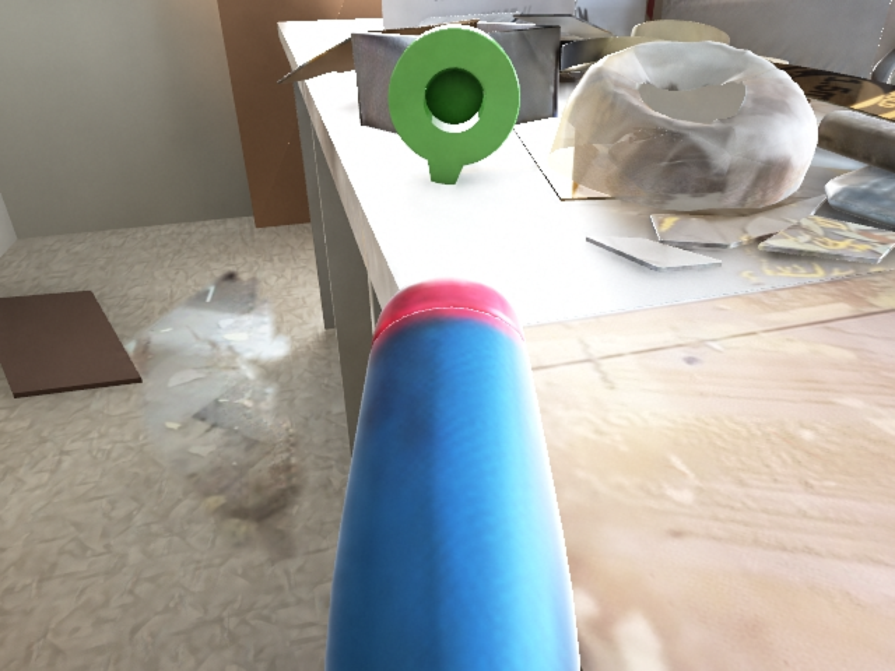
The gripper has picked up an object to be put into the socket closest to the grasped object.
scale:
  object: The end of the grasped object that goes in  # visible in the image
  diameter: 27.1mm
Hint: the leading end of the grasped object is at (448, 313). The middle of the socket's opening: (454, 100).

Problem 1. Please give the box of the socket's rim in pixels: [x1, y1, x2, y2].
[423, 67, 485, 132]
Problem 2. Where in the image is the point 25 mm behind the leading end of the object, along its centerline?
(449, 428)
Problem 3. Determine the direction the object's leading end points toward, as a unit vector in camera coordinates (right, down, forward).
[-0.01, -0.72, 0.70]
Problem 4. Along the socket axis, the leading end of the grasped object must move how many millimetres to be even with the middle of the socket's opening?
Unclear from nearly end-on: about 222 to 259 mm. A look from the side would settle it.
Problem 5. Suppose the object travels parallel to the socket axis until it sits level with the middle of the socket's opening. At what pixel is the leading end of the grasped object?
(454, 91)
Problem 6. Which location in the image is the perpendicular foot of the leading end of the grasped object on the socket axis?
(447, 335)
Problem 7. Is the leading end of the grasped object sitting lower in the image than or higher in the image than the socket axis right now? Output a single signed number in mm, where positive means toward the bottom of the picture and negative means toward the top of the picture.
-4.4
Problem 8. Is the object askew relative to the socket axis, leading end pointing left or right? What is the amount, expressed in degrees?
1° left
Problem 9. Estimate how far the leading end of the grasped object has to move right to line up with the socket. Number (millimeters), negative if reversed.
-0.1
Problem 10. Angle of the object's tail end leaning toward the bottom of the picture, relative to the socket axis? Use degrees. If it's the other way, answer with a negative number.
17
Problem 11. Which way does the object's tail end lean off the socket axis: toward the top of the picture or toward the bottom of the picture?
Down
